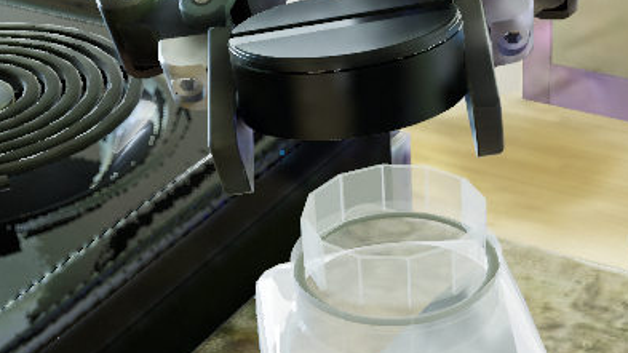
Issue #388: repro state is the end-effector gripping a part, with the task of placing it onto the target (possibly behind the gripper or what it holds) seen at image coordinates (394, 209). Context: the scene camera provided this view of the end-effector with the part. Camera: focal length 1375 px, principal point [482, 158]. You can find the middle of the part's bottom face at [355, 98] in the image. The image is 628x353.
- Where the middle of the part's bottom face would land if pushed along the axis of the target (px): [363, 235]
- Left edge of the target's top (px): [300, 213]
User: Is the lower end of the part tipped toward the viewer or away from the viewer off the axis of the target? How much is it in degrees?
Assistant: Toward, 7°
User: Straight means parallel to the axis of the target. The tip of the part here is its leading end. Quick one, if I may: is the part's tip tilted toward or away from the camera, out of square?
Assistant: Toward
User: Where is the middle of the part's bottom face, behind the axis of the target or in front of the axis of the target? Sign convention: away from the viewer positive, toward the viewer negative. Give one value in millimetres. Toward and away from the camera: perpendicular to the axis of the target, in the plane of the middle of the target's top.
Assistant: -12
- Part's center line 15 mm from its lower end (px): [346, 38]
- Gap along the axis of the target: 39 mm
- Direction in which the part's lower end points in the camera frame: [0.11, 0.92, 0.38]
